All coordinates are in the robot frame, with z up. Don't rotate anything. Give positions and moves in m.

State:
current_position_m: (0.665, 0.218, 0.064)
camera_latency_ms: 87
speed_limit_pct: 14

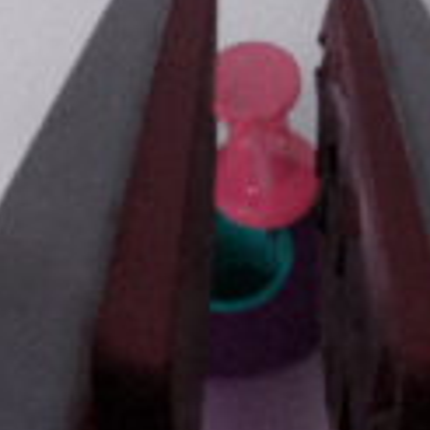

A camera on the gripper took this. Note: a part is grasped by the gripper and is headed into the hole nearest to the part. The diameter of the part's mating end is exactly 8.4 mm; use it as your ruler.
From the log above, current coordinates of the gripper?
(0.665, 0.218, 0.064)
